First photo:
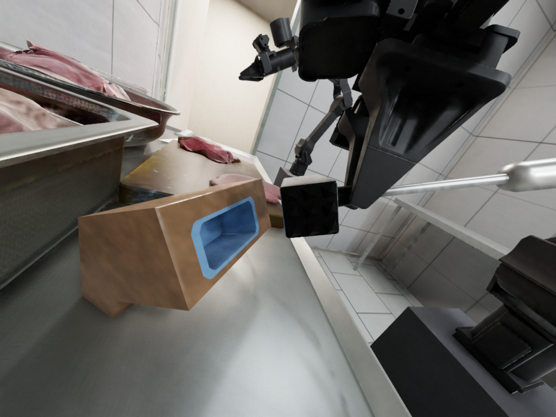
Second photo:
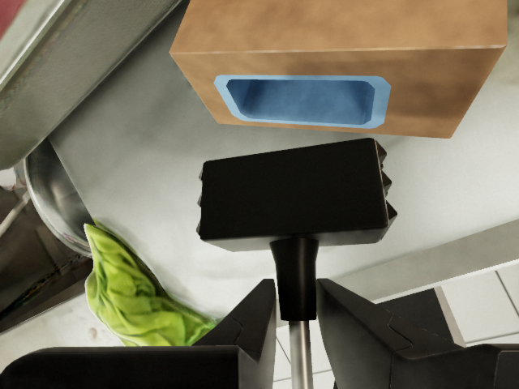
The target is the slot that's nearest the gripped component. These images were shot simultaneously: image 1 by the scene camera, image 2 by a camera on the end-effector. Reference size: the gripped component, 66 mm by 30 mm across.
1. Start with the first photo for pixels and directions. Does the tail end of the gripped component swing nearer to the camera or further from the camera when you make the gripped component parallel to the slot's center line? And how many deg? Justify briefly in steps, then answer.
If it were straight, the gripped component would be seen about 72° from end-on
It's seen about 87° from end-on
Its tail end leans 87 - 72 = 15° further from the camera, so its leading end points nearer to the camera
Final answer: nearer, 15°

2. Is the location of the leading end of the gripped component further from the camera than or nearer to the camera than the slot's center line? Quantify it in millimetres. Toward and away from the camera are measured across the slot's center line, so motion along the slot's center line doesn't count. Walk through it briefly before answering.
The first photo: leading end at (283, 202), slot at (234, 229)
The second photo: leading end at (289, 165), slot at (297, 102)
Let g be the gap along the axis, d the offset away from the first photo's camera, and s the offset downward in the first photo
s ≈ -16.5 mm
In the first photo it looks 33.9 mm out along the axis: 0.83 g + 0.55 d + 0.04 s = 33.9
In the second photo it looks 2.5 mm across the axis (right is positive): 1.0 d + 0.02 s = 2.5
Solving: g = 39.8 mm, d = 2.8 mm
Final answer: further, 2.8 mm

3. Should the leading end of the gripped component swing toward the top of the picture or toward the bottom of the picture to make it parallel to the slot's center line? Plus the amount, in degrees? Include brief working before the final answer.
Leading end at (283, 202)
50 mm back along its center line: (357, 194)
If it were straight, that would be at (362, 194)
The difference has a component of 1.8 px toward the top of the picture
At about 1.56 px/mm, that's 1.8 / 1.56 = 1.2 mm
Its tail end leans asin(1.2 / 50) = 1° that way, so its leading end points toward the bottom of the picture
Final answer: up, 1°
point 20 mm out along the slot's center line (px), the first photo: (258, 228)
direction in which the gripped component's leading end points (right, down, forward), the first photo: [-0.99, 0.11, 0.08]
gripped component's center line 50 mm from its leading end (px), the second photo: (297, 303)
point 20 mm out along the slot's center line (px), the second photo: (289, 139)
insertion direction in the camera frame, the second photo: [0.24, -0.93, 0.29]
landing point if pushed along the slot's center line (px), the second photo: (309, 81)
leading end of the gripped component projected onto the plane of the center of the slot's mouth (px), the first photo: (235, 207)

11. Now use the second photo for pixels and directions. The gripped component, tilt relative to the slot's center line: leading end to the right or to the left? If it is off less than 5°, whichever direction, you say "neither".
left
